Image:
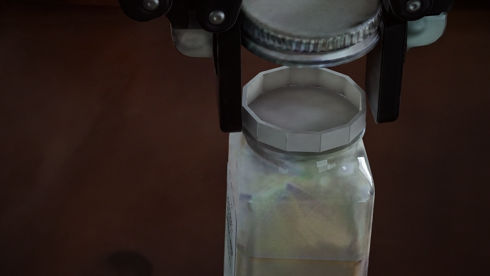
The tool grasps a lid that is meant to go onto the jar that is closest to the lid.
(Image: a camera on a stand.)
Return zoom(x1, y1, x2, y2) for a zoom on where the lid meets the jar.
zoom(180, 0, 430, 250)
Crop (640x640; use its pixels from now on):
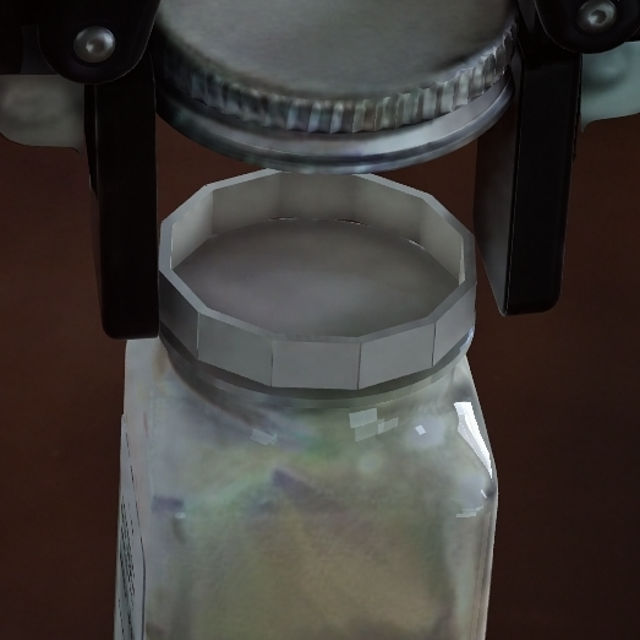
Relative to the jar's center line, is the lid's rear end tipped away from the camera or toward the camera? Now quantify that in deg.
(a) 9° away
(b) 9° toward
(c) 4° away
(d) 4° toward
d
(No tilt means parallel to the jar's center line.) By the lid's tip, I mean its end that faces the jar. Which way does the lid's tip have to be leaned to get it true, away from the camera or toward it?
Toward
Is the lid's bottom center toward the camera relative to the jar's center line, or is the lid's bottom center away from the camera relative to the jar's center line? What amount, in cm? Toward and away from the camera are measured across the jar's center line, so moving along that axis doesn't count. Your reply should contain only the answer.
0.0 cm
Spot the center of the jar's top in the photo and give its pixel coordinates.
[317, 251]
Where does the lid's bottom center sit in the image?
[325, 63]
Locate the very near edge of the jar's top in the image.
[312, 343]
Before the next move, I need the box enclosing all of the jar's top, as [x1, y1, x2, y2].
[157, 165, 477, 343]
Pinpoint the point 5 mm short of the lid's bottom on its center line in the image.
[327, 26]
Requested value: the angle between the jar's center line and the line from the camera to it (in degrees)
57°
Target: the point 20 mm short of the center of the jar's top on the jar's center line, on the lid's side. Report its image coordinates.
[325, 106]
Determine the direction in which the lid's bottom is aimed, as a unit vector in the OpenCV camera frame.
[-0.02, 0.77, 0.63]
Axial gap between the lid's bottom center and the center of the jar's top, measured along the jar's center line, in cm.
2.6 cm
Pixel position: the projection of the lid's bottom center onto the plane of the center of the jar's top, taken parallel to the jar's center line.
[315, 252]
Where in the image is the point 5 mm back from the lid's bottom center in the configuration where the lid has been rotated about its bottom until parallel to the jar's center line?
[327, 25]
